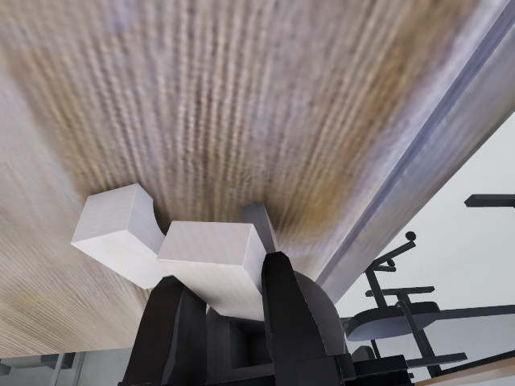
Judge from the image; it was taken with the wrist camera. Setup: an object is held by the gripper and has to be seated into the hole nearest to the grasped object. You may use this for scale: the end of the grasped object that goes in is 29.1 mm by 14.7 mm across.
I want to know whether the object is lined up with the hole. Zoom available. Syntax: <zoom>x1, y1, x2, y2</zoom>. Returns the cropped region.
<zoom>150, 196, 340, 386</zoom>
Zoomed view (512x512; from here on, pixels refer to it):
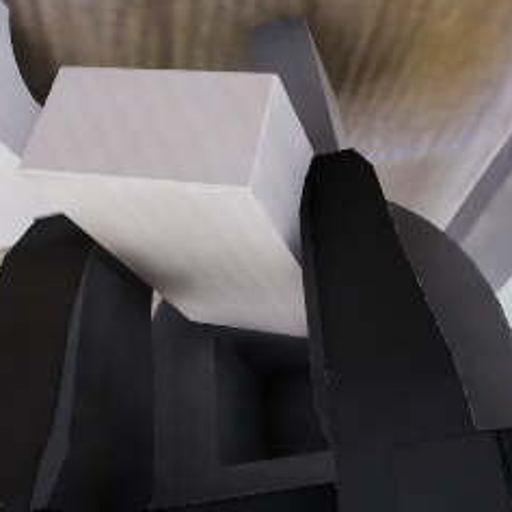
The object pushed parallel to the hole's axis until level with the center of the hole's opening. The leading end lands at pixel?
[279, 291]
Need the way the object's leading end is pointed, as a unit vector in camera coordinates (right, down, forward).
[0.24, 0.61, 0.76]
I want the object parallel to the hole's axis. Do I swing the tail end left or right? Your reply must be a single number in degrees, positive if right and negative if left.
0
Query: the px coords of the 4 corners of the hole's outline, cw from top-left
[213, 333], [408, 297], [434, 433], [218, 467]
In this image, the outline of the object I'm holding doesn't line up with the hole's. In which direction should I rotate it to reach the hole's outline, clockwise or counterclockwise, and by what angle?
Counterclockwise, 17°.
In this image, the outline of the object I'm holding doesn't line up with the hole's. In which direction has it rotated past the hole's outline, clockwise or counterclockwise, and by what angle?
Clockwise, 17°.
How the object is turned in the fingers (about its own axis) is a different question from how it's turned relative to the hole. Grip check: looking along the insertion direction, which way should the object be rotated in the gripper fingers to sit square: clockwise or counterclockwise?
Counterclockwise
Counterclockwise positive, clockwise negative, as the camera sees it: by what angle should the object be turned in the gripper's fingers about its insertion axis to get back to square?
17°
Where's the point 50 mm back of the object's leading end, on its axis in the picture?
[176, 161]
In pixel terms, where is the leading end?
[276, 288]
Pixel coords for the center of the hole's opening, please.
[316, 379]
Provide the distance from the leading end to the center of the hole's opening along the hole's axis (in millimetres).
2.0 mm
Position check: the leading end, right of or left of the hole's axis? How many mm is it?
left, 6.4 mm
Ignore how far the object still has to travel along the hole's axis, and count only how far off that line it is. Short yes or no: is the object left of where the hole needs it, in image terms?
Yes
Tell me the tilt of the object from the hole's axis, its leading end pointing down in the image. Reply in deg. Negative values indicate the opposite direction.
0
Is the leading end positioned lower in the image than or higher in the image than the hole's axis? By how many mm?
higher, 14.3 mm
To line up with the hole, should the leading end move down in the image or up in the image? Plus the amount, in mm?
down, 14.3 mm
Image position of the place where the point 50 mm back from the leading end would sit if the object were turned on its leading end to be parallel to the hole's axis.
[174, 163]
